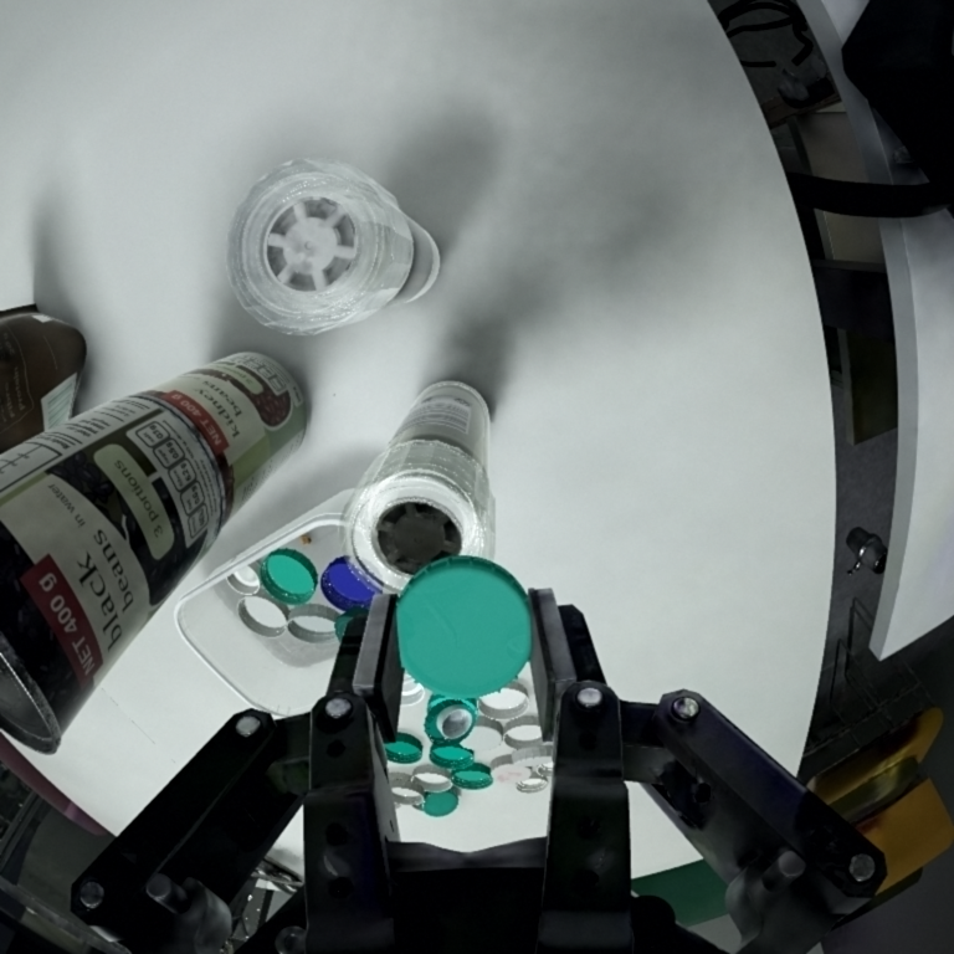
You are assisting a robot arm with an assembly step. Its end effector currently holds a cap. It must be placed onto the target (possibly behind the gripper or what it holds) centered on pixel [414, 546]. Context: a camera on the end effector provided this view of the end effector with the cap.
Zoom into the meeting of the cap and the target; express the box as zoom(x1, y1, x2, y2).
zoom(270, 400, 700, 830)
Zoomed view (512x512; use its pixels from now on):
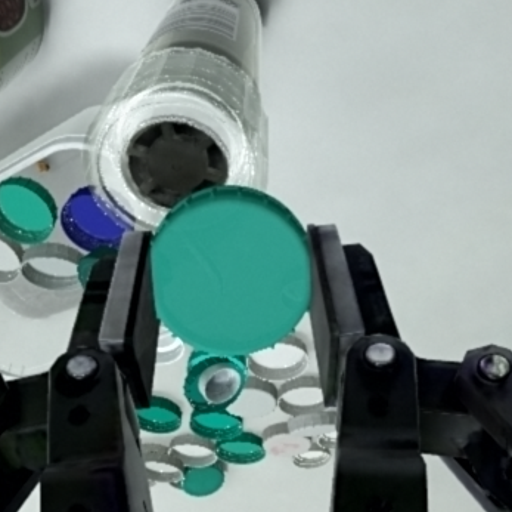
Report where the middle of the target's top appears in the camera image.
[172, 173]
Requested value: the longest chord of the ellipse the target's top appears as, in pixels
190
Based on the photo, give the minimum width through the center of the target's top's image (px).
159
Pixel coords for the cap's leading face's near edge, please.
[246, 186]
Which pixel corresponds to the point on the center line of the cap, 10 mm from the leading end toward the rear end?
[230, 278]
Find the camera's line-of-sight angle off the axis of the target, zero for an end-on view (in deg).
33
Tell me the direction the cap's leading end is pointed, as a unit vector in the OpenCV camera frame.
[-0.01, 0.08, 1.00]
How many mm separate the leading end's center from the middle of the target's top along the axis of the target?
13 mm
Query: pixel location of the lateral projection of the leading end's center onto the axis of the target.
[164, 203]
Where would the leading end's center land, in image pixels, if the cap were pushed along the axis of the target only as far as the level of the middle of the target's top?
[233, 235]
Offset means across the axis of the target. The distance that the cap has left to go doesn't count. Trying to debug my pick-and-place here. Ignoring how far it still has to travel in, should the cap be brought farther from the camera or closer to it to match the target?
Closer
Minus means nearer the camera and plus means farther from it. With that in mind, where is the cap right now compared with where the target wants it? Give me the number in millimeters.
+16 mm
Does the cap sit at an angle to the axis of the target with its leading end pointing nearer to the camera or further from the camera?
further
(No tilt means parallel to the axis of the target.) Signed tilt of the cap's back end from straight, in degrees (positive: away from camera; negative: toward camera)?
-28°
